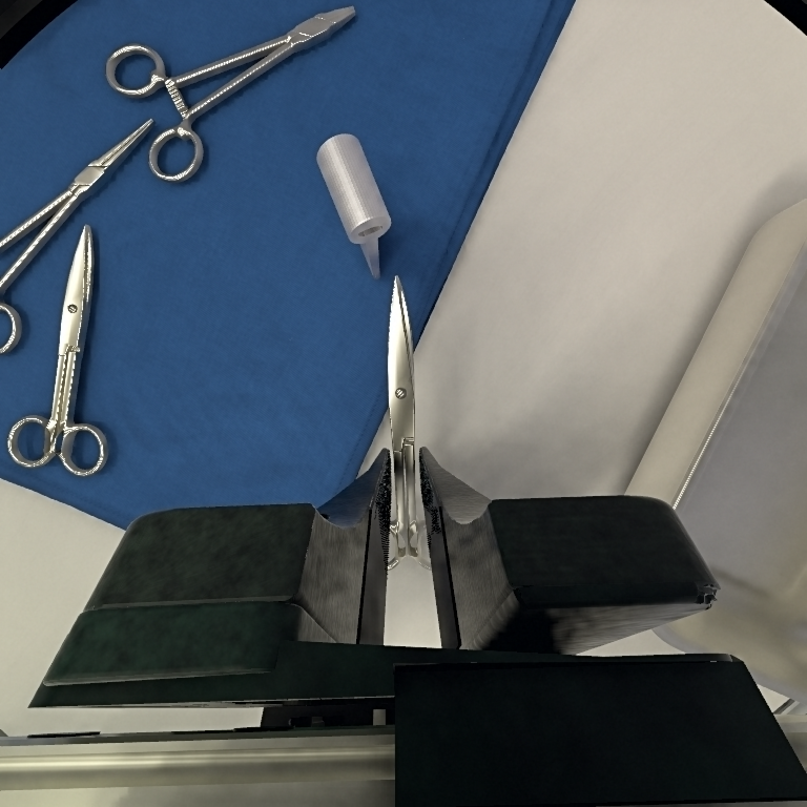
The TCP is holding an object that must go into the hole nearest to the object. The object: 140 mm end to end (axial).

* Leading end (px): (396, 275)
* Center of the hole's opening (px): (370, 231)
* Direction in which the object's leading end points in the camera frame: [-0.04, -0.96, -0.27]
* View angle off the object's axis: 85°
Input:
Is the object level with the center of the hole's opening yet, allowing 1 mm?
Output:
No
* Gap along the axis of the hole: 19.4 mm
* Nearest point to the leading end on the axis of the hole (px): (389, 278)
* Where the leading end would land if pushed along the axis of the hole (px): (377, 228)
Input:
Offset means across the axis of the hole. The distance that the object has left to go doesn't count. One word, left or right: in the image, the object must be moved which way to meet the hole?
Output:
left
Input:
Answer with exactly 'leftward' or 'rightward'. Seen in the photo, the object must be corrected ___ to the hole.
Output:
leftward
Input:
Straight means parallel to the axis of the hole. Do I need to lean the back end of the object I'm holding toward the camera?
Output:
Yes.
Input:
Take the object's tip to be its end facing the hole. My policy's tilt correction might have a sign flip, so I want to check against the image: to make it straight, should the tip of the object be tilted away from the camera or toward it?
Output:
The tip should be tilted away from the camera.
